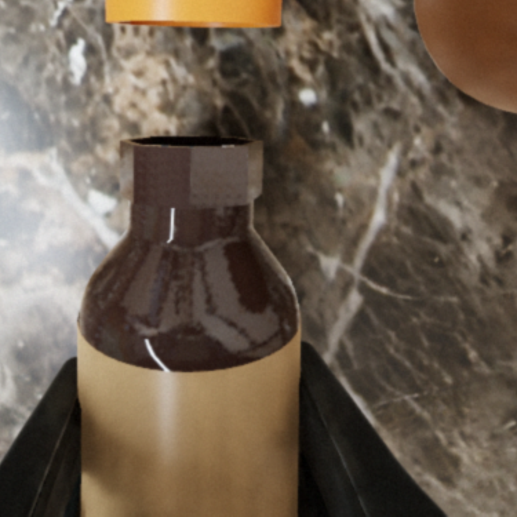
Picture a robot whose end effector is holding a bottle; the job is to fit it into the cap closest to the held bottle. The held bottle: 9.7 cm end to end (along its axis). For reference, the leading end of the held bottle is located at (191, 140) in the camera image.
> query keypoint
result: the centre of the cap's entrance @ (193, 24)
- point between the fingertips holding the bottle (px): (188, 374)
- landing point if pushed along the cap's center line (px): (193, 23)

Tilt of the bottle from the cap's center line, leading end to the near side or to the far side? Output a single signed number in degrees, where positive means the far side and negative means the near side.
8.1

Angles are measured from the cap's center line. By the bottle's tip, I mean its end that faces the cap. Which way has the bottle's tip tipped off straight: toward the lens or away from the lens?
Away from the lens, by 8.1°.
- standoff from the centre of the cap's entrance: 22 mm
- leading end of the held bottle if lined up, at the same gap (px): (191, 136)
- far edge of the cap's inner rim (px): (193, 26)
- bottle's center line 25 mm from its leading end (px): (190, 268)
